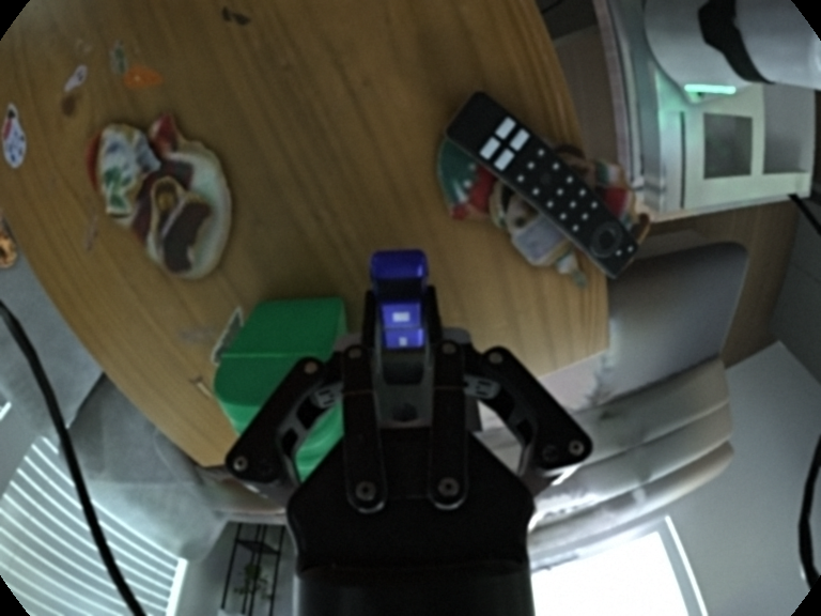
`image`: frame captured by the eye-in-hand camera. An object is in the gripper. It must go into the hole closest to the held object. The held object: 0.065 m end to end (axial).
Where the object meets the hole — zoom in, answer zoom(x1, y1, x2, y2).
zoom(300, 170, 530, 400)
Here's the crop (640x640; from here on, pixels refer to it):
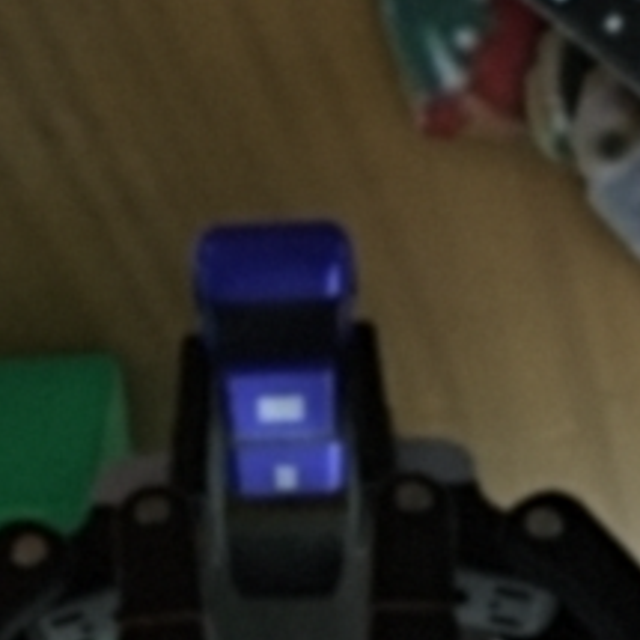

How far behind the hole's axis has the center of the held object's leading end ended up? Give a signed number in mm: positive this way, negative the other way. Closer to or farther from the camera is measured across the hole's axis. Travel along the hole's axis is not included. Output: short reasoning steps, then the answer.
Leading end at (287, 484), hole at (285, 565)
Gap along the axis ≈ 34.8 mm
Pushed straight in, it lands at (289, 575)
Its miss has a component of 9.8 px toward the viewer
Scale that way ≈ 3.49 px/mm
Offset = 9.8 / 3.49 = 2.8 mm
So: -2.8

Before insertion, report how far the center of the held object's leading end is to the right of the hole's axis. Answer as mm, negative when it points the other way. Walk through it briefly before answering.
Leading end at (287, 484), hole at (285, 565)
Gap along the axis ≈ 34.8 mm
Pushed straight in, it lands at (289, 575)
Its miss has a component of 3.6 px to the right
Scale that way ≈ 4.21 px/mm
Offset = 3.6 / 4.21 = 0.9 mm
So: +0.9

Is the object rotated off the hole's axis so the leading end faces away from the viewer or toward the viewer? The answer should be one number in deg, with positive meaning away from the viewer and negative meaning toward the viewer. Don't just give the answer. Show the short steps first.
Leading end at (287, 484)
50 mm back along its center line: (275, 299)
If it were straight, that would be at (282, 299)
The difference has a component of 0.2 px away from the viewer
At about 3.79 px/mm, that's 0.2 / 3.79 = 0.1 mm
Its tail end leans asin(0.1 / 50) = 0° that way
So: 0

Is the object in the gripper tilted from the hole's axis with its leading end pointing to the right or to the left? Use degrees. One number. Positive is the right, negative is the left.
+1
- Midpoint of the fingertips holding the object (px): (279, 360)
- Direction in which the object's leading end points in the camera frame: [0.02, 0.70, 0.71]
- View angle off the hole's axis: 34°
